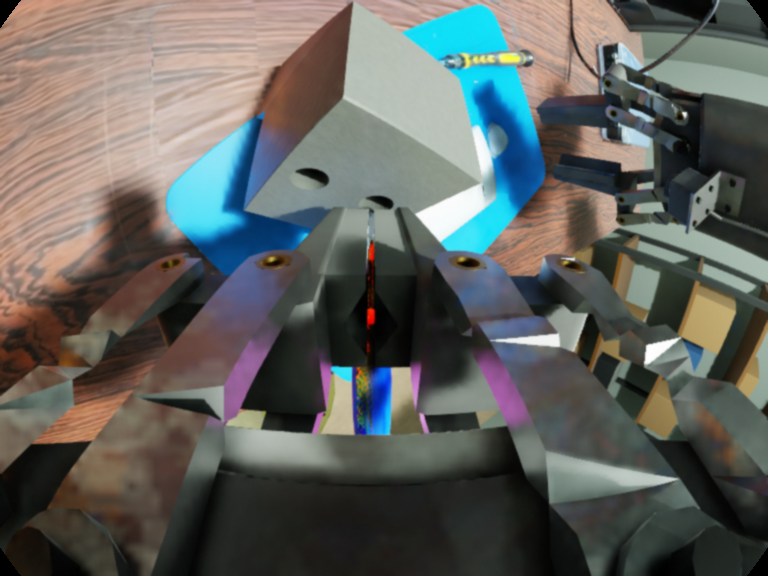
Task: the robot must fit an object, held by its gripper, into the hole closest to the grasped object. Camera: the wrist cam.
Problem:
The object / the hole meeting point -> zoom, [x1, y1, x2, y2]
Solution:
[270, 160, 480, 370]
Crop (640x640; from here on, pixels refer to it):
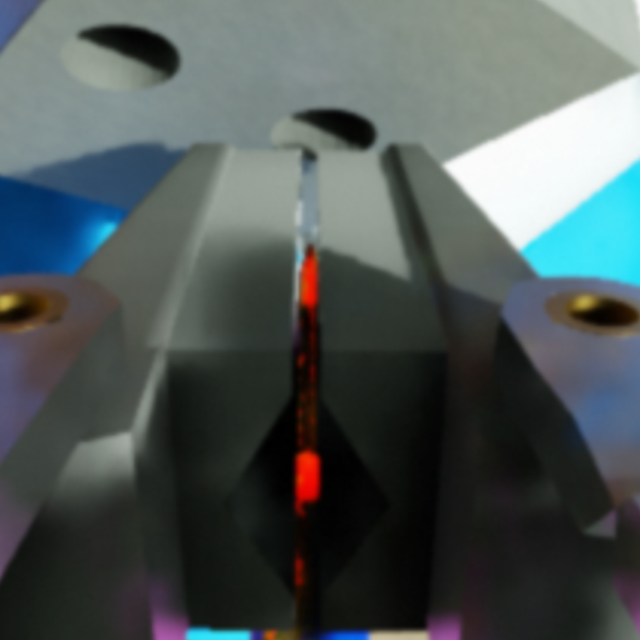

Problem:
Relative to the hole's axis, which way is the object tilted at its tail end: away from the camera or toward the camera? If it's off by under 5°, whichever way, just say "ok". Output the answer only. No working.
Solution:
Toward

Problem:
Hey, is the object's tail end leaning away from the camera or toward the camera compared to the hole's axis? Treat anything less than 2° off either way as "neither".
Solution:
Toward

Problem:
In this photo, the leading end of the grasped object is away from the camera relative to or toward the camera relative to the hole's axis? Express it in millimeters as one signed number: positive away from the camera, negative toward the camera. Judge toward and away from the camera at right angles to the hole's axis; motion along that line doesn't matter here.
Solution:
+1

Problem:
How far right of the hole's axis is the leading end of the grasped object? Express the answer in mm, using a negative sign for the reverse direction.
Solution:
-2
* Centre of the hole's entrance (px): (323, 136)
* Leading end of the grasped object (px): (310, 246)
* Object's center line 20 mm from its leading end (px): (309, 390)
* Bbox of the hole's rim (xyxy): [270, 108, 377, 161]
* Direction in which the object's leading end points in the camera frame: [-0.02, -0.85, 0.53]
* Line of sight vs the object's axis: 49.8°
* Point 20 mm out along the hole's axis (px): (325, 287)
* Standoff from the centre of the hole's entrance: 15 mm
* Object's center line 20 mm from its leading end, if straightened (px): (312, 411)
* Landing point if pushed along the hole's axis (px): (309, 138)
